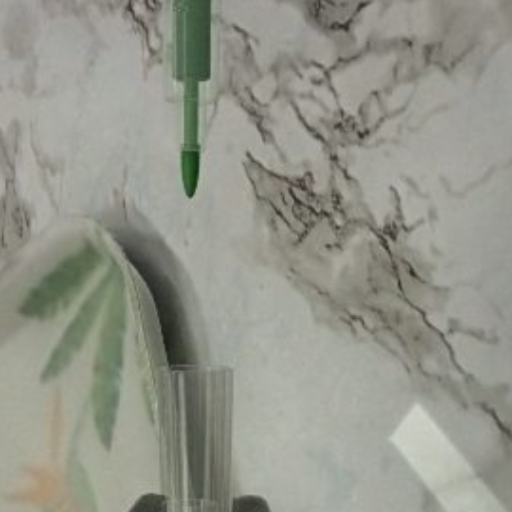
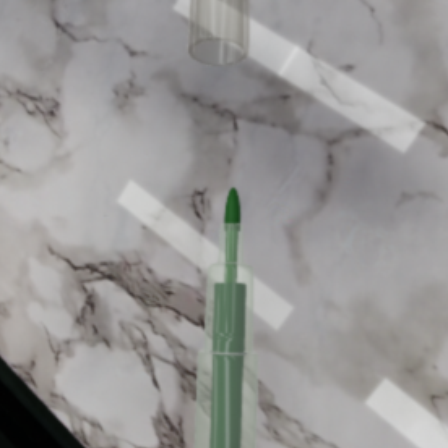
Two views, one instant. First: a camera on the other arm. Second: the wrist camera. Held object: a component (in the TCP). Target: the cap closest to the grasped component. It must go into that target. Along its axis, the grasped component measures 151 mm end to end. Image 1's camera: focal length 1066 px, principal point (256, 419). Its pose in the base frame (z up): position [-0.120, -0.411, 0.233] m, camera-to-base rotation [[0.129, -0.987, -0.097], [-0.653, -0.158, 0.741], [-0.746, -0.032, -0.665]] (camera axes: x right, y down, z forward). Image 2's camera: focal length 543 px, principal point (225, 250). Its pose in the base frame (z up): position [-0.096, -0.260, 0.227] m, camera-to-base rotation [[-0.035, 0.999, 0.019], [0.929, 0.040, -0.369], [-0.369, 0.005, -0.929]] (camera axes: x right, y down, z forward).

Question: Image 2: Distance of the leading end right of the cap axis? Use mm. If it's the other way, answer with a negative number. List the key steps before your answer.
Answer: Leading end at (233, 187), cap at (218, 52)
Gap along the axis ≈ 23.2 mm
Pushed straight in, it lands at (236, 53)
Its miss has a component of 18.4 px right
Scale that way ≈ 5.9 px/mm
Offset = 18.4 / 5.9 = 3.1 mm
Answer: 3.1

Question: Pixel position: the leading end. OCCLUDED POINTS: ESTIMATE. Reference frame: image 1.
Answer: (190, 198)

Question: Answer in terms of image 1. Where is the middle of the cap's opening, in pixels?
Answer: (195, 368)

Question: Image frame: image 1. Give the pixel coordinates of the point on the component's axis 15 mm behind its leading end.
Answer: (191, 86)

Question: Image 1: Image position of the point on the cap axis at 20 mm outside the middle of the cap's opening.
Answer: (194, 221)

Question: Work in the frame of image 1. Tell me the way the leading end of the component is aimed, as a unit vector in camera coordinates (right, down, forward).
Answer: [-0.02, 0.99, 0.13]

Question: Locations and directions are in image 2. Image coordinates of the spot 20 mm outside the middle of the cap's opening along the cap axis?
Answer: (215, 167)

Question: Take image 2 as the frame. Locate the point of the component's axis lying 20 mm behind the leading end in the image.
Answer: (229, 308)

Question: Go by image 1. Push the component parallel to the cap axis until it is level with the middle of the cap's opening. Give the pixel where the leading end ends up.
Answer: (190, 366)

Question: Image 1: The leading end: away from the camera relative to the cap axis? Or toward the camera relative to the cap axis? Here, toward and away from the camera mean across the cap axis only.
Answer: Away

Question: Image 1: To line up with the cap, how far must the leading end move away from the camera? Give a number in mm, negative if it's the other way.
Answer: -3.1
